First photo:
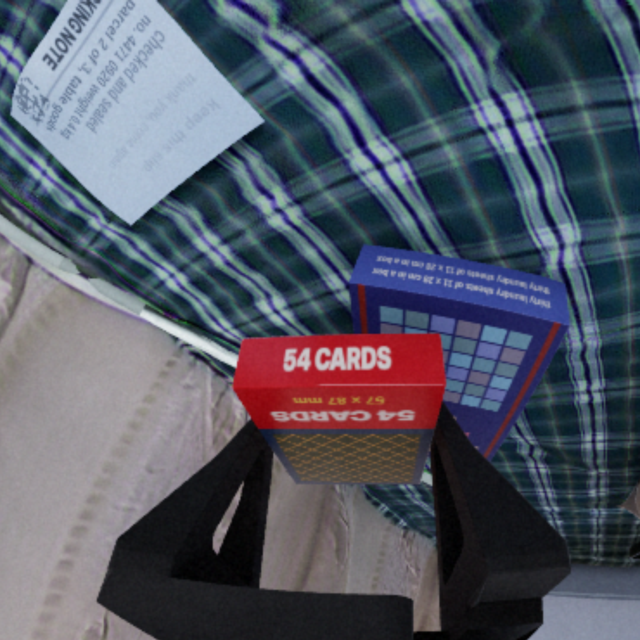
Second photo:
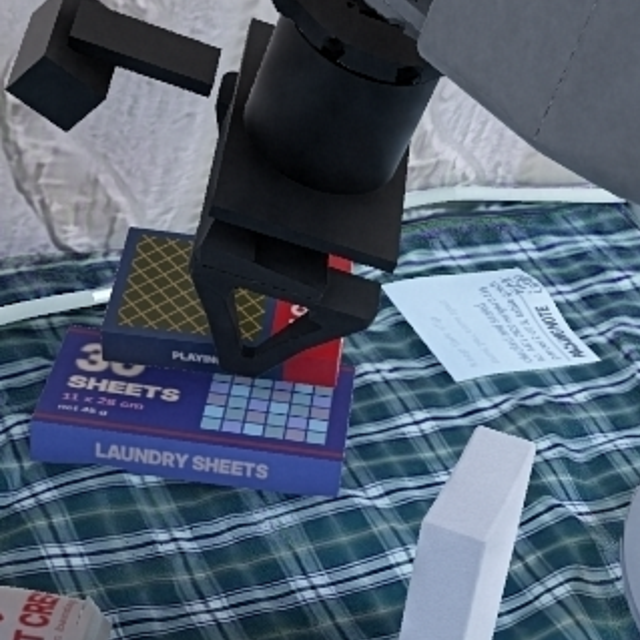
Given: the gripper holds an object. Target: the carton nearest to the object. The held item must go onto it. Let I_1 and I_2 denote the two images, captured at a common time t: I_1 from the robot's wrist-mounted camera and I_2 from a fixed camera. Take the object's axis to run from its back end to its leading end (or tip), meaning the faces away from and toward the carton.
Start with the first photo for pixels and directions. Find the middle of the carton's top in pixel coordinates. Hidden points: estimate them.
(438, 402)
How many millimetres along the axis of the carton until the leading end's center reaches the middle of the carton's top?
12 mm
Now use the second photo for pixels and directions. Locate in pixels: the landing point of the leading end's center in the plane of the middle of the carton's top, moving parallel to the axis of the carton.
(228, 347)
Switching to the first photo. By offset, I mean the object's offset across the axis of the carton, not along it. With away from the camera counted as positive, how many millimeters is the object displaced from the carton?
-2 mm
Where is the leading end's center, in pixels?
(350, 405)
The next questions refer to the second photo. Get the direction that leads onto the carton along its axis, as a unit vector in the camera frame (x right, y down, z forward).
[-0.22, 0.79, 0.57]
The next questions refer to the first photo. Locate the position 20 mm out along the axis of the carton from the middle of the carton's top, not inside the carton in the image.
(429, 447)
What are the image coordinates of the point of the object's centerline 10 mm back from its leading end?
(349, 429)
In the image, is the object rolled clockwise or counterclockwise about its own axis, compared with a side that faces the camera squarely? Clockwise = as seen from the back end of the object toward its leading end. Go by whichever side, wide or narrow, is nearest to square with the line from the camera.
counterclockwise
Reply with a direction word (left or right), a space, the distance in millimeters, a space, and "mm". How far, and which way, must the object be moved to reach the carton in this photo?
right 33 mm
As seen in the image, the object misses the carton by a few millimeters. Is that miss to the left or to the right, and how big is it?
To the left, 33 mm
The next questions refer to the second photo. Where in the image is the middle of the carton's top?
(202, 390)
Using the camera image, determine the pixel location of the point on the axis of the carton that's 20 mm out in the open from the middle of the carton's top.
(206, 349)
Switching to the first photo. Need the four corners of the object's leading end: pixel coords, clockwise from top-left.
(240, 337), (441, 331), (419, 449), (297, 449)
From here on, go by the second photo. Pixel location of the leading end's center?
(230, 322)
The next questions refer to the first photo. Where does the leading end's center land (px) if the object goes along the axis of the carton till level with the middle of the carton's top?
(359, 379)
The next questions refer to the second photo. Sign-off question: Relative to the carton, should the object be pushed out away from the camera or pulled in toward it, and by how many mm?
In toward the camera, 32 mm
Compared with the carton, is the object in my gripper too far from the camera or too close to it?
It's too far from the camera.
